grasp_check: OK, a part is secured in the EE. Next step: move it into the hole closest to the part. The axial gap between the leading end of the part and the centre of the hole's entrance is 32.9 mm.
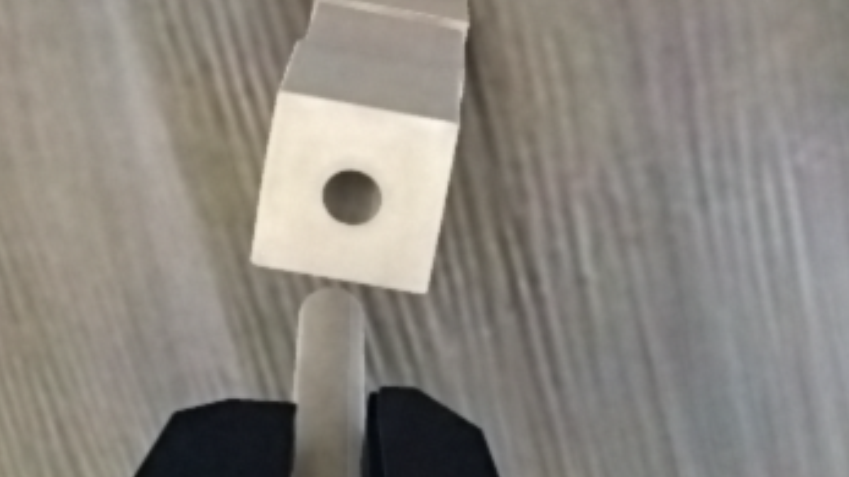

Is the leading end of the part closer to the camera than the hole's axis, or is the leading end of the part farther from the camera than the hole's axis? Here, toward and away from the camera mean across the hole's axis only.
farther

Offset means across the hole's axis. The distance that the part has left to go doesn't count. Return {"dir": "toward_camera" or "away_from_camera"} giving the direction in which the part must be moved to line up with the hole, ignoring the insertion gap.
{"dir": "toward_camera"}

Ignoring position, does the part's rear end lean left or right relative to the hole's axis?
right

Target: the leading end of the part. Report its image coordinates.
(331, 314)

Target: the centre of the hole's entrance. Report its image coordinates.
(351, 198)

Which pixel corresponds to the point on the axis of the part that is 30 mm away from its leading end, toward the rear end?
(327, 442)

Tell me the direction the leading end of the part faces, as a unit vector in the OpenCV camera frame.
[-0.04, -0.27, 0.96]

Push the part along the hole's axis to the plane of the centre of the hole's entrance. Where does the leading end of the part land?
(348, 209)

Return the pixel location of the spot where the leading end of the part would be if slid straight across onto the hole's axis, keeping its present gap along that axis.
(334, 301)
